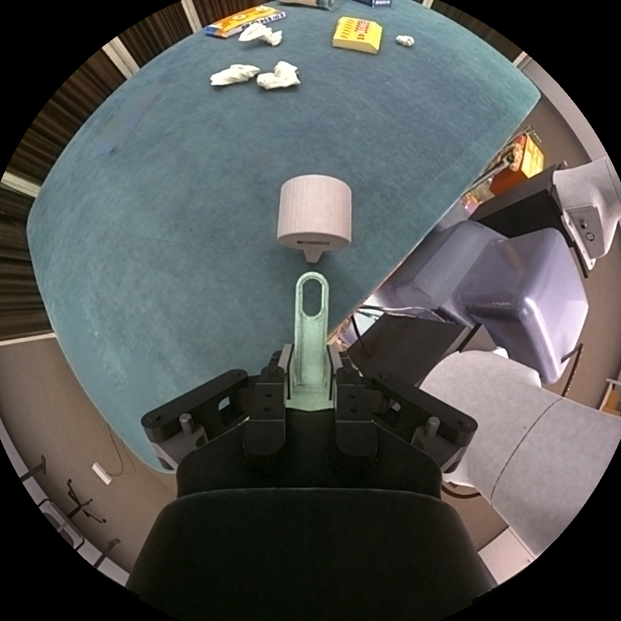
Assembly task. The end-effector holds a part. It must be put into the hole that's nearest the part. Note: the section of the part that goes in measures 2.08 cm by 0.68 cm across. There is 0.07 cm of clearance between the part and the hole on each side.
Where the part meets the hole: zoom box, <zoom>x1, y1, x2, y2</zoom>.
<zoom>220, 170, 420, 370</zoom>
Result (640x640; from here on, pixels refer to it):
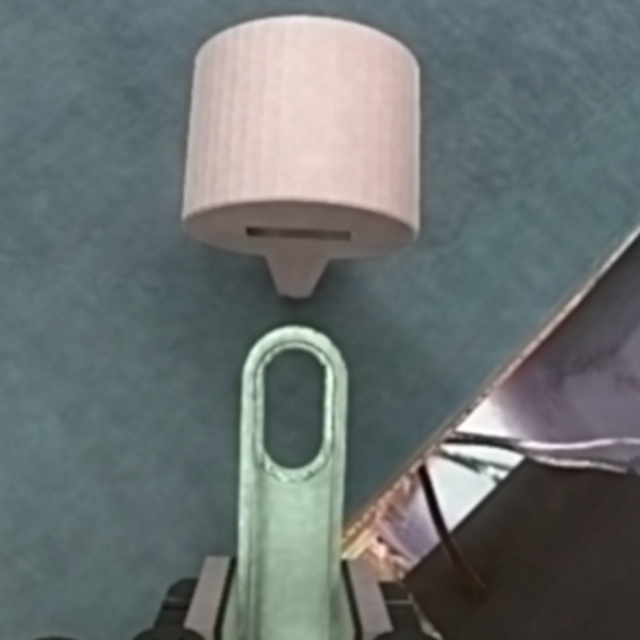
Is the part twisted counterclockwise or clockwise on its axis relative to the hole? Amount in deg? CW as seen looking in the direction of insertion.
Counterclockwise, 0.2°
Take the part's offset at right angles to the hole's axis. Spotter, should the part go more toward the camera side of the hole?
No
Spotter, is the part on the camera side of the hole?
Yes
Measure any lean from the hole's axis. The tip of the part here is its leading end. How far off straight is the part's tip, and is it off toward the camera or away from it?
10.3°, toward the camera
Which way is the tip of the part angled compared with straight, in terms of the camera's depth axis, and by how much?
Toward the camera, 10.3°
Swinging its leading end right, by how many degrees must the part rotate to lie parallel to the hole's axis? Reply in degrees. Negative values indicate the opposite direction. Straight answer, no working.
0.6
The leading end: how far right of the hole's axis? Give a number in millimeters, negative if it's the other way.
0.1
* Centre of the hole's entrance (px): (299, 233)
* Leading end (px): (296, 327)
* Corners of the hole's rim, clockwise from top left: (245, 226), (355, 231), (351, 241), (247, 236)
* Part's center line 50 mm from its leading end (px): (288, 568)
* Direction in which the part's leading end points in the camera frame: [0.03, -0.98, -0.22]
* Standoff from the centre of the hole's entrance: 20.4 mm
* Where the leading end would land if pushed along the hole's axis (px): (300, 226)
